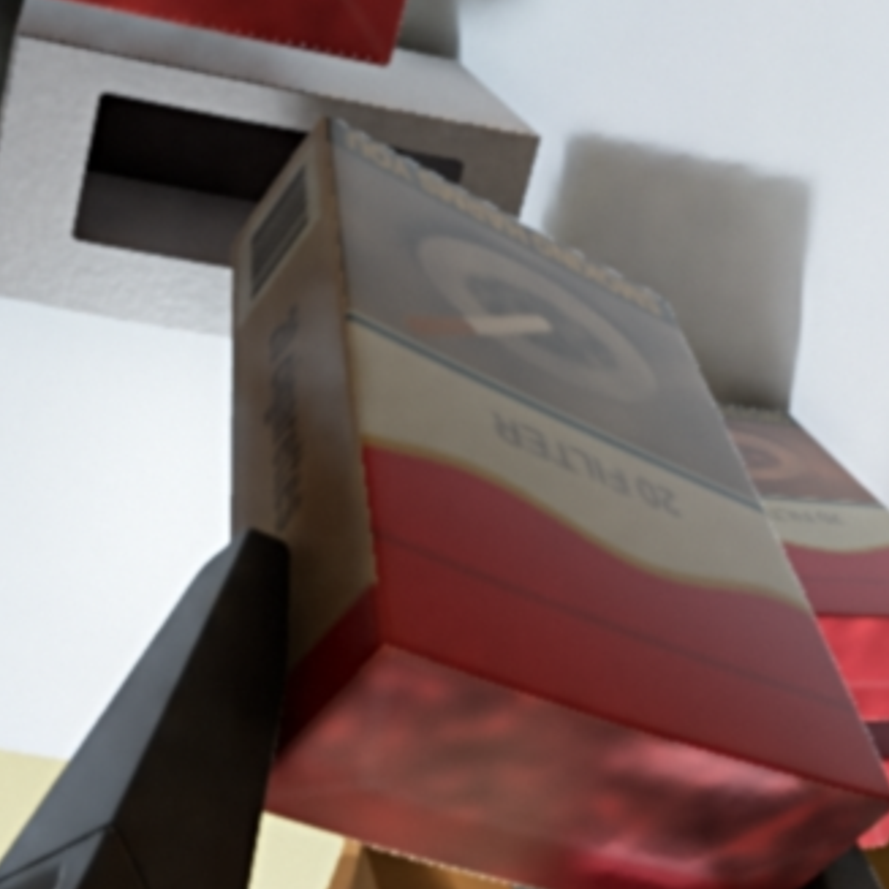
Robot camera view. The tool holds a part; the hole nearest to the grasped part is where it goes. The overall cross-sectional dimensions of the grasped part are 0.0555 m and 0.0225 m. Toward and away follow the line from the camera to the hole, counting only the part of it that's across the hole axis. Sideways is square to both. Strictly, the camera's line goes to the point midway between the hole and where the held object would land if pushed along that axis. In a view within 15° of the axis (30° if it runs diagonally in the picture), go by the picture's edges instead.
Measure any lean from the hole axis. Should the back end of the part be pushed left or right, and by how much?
Right, 10°
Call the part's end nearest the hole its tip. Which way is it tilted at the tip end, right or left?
right
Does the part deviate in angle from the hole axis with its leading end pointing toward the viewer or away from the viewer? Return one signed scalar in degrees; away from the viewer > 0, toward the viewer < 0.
-7
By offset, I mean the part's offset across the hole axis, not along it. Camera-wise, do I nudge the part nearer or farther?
nearer
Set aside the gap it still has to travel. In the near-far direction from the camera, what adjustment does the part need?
Move it nearer the camera.
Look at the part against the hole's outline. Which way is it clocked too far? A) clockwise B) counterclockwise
A
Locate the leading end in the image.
x=456, y=274
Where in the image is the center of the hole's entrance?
x=269, y=201
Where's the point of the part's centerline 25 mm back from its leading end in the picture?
x=483, y=387
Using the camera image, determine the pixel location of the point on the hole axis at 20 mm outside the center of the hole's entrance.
x=287, y=247
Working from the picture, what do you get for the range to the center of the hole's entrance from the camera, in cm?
21.3 cm
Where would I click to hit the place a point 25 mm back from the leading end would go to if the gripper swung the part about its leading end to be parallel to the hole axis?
x=509, y=352
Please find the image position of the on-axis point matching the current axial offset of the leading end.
x=300, y=283
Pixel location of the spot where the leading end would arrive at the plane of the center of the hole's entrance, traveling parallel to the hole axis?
x=403, y=196
